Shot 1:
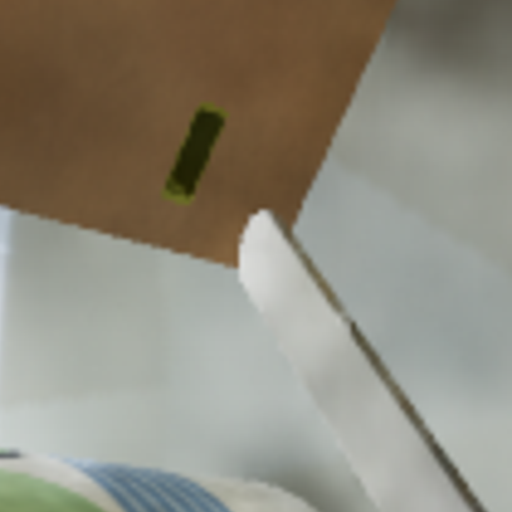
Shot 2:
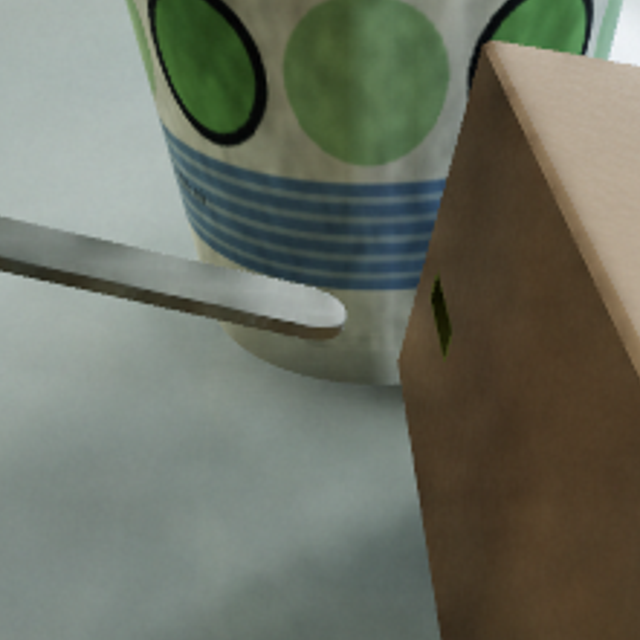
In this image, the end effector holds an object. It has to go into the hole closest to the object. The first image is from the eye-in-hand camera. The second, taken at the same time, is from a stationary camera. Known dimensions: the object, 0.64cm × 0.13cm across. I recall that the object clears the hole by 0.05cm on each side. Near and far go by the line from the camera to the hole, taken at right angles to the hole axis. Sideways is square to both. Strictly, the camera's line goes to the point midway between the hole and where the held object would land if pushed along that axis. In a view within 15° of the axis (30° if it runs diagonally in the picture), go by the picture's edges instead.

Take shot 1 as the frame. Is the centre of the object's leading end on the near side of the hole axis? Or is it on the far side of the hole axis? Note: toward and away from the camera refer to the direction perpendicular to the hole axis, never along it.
Far side

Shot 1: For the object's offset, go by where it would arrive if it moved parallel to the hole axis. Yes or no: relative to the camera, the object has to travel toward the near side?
Yes
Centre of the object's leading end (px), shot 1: (250,233)
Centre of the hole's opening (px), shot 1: (194,154)
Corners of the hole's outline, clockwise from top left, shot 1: (199,107), (225,116), (190,199), (164,191)
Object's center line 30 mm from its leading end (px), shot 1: (395,457)
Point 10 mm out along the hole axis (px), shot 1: (243,205)
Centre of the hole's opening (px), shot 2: (440,314)
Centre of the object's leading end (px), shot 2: (345,320)
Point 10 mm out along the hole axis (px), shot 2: (307,297)
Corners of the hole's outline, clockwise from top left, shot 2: (437,274), (451,331), (443,357), (430,299)
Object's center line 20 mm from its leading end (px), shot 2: (87,262)
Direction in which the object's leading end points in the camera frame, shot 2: [0.96, 0.23, 0.13]
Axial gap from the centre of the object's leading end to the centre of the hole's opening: 6.3 mm
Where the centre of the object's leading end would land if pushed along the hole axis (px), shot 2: (424,330)
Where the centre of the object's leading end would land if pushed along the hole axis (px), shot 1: (220,200)
